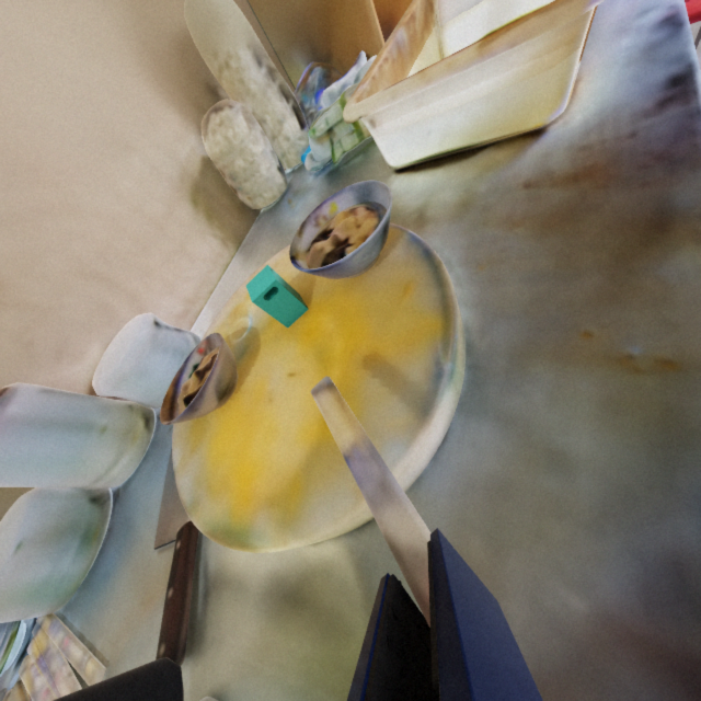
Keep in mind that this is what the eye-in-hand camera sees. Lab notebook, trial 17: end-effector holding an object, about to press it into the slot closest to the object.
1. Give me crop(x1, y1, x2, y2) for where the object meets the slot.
crop(120, 220, 410, 510)
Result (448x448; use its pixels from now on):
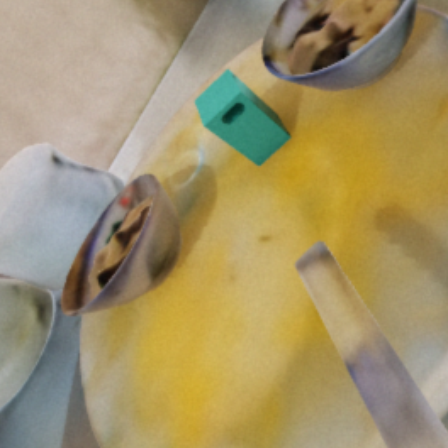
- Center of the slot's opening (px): [233, 113]
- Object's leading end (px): [310, 255]
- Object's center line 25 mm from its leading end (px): [331, 291]
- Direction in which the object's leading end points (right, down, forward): [-0.44, -0.50, 0.75]
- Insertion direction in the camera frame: [-0.44, -0.63, 0.64]
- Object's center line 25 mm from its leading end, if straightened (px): [331, 297]
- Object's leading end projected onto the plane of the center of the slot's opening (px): [232, 100]
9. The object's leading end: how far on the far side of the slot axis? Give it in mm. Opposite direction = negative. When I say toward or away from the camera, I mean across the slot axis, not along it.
-10
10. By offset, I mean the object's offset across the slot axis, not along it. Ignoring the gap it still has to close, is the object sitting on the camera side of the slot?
Yes
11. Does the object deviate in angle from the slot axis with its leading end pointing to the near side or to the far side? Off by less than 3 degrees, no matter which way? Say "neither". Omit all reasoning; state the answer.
Far side
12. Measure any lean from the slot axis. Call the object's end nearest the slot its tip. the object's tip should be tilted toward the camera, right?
yes
